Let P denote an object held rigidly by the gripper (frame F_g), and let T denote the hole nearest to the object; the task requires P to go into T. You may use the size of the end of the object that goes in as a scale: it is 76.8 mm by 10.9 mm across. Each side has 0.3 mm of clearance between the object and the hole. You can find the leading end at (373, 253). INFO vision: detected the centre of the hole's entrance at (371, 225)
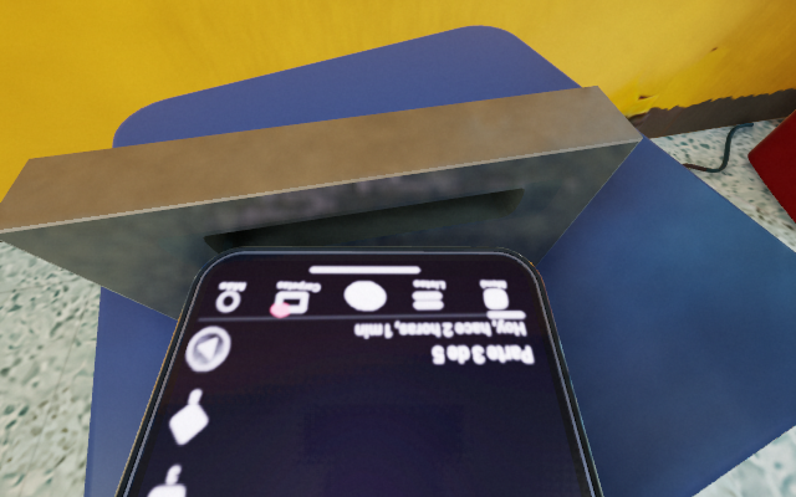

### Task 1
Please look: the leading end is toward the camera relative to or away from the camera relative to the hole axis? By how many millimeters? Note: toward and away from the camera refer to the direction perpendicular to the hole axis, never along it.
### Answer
away, 2 mm
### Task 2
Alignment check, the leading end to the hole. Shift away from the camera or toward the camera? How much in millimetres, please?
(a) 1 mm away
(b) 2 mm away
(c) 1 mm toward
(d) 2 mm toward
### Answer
d
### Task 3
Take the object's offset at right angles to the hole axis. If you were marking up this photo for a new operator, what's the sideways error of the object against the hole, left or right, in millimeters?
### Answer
Left, 1 mm
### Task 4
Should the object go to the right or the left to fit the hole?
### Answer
It should go to the right.
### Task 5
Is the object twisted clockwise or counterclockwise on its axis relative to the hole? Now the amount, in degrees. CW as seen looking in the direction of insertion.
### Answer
clockwise, 2.7°
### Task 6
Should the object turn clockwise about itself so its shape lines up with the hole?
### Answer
no
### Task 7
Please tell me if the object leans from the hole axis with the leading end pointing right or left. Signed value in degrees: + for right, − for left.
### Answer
9.3
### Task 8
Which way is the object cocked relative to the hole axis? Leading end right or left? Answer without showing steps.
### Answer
right
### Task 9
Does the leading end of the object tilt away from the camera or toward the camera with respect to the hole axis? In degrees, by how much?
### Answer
toward, 0.5°
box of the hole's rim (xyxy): [199, 187, 527, 260]
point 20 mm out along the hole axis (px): (383, 299)
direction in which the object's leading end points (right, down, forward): [-0.01, -0.87, 0.50]
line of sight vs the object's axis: 61.1°
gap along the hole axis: 7 mm
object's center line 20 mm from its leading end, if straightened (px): (385, 334)
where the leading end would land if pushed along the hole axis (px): (370, 230)
